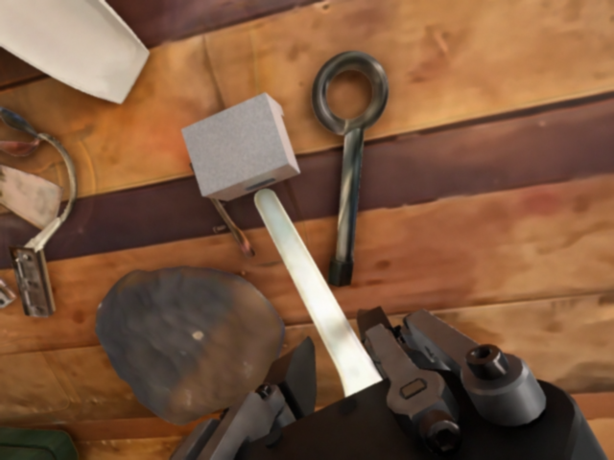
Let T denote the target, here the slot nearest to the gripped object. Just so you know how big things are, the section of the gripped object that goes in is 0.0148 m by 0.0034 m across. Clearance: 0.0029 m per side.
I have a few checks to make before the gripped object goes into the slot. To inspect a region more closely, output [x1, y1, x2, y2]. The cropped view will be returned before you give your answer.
[170, 160, 300, 290]
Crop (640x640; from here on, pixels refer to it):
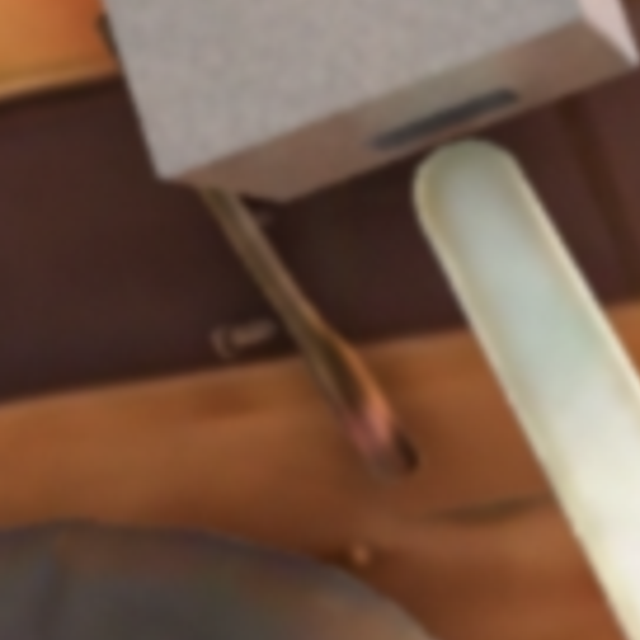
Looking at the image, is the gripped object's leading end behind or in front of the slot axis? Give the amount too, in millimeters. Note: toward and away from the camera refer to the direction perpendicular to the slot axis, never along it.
Unclear from this view: probably between 11.0 mm in front and 0.0 mm. A closer look or another angle would help.
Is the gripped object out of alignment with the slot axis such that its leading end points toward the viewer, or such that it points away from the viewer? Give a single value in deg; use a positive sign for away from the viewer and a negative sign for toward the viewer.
10
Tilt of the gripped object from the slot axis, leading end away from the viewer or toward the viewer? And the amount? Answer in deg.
Away, 10°
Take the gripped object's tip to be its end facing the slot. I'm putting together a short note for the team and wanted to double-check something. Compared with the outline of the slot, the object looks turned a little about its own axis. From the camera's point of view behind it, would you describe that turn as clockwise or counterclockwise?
Clockwise
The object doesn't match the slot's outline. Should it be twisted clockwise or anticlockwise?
anticlockwise
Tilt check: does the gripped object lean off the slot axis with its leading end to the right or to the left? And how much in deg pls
Left, 10°
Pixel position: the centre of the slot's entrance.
(441, 120)
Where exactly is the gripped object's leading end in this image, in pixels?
(445, 149)
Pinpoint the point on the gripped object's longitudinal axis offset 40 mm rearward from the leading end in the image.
(592, 421)
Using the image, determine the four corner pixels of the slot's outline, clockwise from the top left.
(356, 143), (504, 87), (524, 98), (383, 152)
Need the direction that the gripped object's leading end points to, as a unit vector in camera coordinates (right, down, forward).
[-0.48, -0.85, 0.20]
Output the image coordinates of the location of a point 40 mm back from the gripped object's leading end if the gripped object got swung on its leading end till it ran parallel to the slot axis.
(543, 448)
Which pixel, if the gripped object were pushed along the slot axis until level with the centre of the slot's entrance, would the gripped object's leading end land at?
(435, 118)
